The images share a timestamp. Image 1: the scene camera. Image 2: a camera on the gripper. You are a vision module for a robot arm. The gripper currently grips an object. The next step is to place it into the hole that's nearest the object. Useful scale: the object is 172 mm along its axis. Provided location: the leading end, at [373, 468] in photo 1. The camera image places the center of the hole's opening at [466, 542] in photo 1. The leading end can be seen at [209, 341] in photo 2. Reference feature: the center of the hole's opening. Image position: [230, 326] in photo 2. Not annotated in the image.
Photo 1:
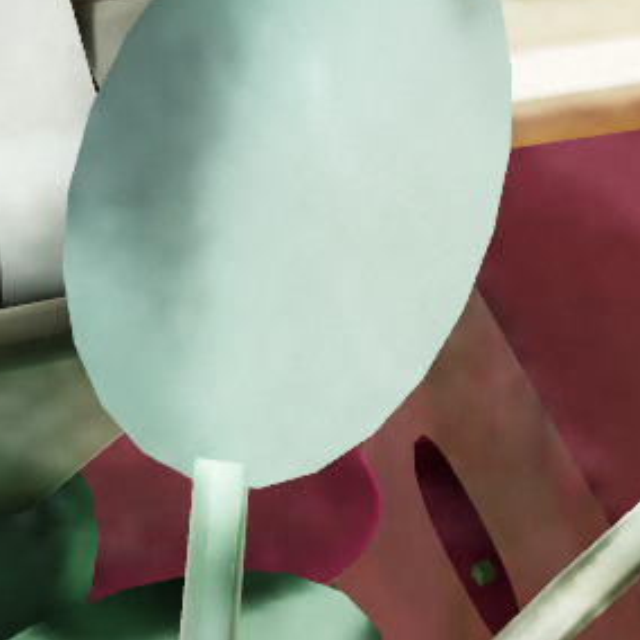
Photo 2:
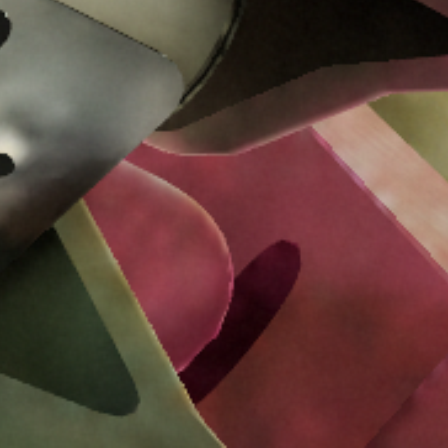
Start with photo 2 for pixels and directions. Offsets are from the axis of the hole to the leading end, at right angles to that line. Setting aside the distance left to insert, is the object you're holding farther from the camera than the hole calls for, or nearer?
Nearer
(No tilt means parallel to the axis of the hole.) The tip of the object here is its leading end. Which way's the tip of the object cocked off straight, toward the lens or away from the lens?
Toward
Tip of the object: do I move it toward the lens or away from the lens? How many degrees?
Away from the lens, 6.6°
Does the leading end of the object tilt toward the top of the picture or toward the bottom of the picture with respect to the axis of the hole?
Down
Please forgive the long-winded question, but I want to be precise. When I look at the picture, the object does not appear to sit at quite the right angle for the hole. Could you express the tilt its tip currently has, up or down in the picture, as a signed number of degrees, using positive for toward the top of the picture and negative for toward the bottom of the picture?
-4.1°
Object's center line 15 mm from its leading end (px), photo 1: [194, 514]
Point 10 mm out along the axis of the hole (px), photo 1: [351, 562]
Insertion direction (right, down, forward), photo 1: [0.93, -0.16, 0.33]
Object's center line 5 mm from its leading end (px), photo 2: [168, 318]
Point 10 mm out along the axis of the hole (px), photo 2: [158, 292]
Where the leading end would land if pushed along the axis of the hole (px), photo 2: [274, 372]
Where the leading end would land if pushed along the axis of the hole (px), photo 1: [474, 451]
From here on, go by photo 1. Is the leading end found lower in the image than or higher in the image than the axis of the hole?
Higher
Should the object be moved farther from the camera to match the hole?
Yes
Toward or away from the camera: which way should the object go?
Away from the camera
